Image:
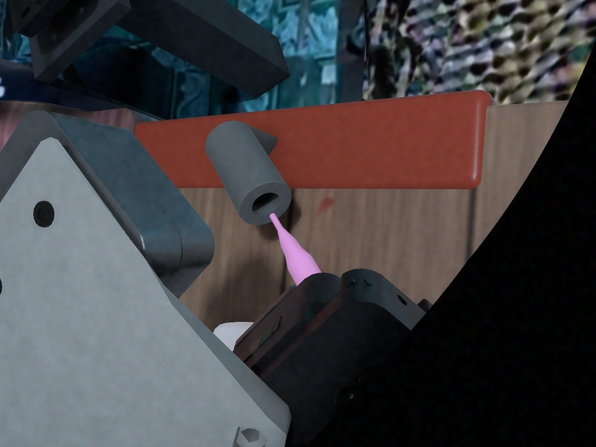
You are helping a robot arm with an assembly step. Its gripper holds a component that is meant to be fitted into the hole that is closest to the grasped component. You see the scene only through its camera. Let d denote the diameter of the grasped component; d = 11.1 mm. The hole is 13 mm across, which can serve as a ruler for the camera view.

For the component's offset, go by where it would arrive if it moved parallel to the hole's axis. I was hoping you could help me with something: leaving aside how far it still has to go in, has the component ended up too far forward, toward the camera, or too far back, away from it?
back
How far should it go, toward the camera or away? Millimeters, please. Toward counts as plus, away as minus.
+6.0 mm
